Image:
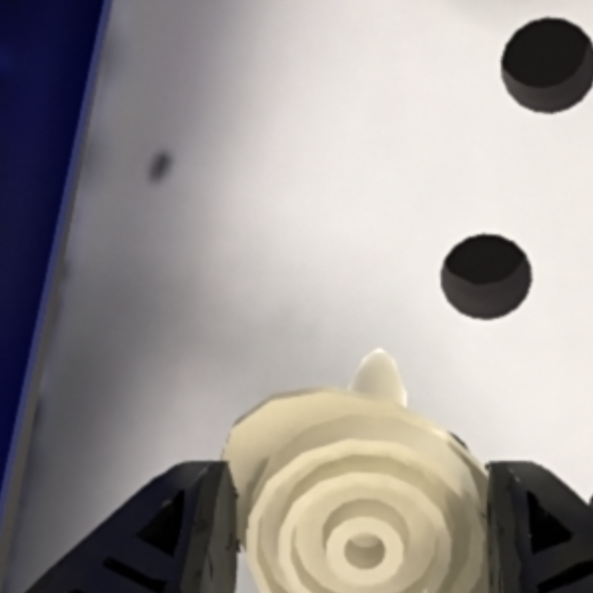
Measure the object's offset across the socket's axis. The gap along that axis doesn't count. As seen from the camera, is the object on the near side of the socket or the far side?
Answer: near
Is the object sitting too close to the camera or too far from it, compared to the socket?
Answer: Too close
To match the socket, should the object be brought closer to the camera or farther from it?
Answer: Farther
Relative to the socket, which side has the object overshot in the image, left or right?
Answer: Left
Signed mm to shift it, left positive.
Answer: -11 mm
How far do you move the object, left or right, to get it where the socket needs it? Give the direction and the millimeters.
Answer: 11 mm right
